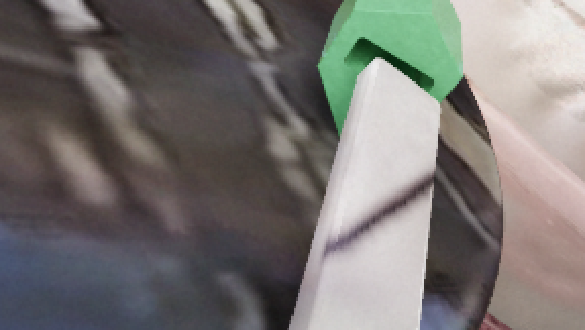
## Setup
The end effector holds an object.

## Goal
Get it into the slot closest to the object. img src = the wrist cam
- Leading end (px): (400, 87)
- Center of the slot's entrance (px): (389, 72)
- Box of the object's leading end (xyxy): [361, 55, 439, 117]
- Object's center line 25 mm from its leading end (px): (393, 126)
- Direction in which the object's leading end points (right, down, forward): [0.16, -0.73, 0.67]
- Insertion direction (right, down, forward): [0.11, -0.66, 0.74]
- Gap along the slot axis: 0.45 cm
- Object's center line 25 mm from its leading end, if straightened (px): (396, 121)
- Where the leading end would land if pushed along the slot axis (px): (401, 82)
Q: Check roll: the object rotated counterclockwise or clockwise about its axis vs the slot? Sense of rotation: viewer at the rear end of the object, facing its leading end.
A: Clockwise
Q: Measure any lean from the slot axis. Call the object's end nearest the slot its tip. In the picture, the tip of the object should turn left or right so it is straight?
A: left
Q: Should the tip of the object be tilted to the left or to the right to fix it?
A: The tip should be tilted to the left.
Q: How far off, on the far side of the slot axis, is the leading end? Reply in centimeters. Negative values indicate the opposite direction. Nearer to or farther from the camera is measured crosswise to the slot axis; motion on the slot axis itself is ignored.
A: 0.40
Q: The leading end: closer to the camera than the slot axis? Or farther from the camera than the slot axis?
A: Farther
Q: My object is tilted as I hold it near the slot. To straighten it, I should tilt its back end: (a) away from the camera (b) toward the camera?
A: b
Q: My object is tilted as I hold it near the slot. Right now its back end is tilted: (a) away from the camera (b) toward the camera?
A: a
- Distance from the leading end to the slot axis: 0.68 cm
